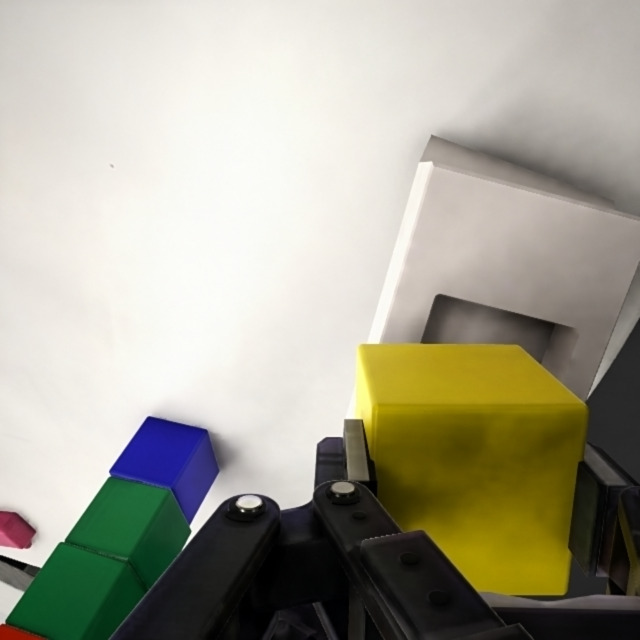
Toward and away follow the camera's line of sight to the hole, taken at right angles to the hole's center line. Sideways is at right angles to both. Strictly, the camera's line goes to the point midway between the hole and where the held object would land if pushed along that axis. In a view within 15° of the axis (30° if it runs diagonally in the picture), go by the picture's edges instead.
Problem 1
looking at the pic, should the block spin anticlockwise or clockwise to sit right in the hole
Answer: clockwise
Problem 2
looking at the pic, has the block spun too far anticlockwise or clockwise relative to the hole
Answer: anticlockwise
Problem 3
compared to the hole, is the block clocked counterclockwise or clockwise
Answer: counterclockwise
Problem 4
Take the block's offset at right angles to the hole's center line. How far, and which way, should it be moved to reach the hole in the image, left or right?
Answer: 20.4 mm right
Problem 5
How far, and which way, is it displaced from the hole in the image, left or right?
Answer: 20.4 mm left
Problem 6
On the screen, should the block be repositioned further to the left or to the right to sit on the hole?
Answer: It should be repositioned further to the right.
